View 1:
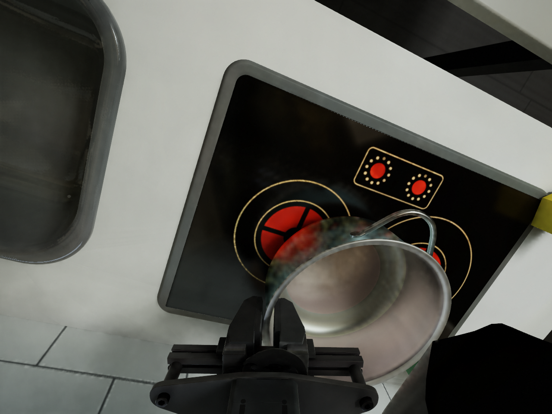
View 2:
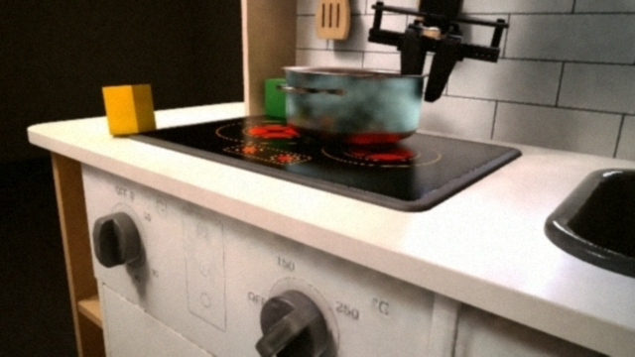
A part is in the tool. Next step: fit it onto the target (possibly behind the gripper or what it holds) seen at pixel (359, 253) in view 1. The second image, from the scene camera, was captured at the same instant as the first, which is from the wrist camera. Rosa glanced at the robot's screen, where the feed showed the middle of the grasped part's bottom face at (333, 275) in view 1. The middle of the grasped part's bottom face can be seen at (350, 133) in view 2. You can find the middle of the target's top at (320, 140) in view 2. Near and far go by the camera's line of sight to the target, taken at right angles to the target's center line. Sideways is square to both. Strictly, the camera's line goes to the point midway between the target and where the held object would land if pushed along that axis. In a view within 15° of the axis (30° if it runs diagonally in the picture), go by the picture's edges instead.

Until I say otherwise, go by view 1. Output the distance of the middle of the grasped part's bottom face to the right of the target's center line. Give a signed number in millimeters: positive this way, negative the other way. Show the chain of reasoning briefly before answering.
Leading end at (333, 275), target at (359, 253)
Gap along the axis ≈ 5.5 mm
Pushed straight on, it lands at (331, 271)
Its miss has a component of 33.7 px to the left
Scale that way ≈ 1.24 px/mm
Offset = 33.7 / 1.24 = 27.2 mm
Answer: -27.2
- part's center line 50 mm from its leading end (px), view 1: (357, 322)
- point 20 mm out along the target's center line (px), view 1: (370, 267)
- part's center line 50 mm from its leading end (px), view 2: (354, 73)
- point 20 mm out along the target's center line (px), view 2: (321, 117)
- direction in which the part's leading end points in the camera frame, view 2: [-0.04, 0.96, 0.27]
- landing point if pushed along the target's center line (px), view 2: (350, 139)

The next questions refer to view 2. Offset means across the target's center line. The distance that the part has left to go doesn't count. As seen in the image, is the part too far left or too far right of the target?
Too far right

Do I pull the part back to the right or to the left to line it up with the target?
left
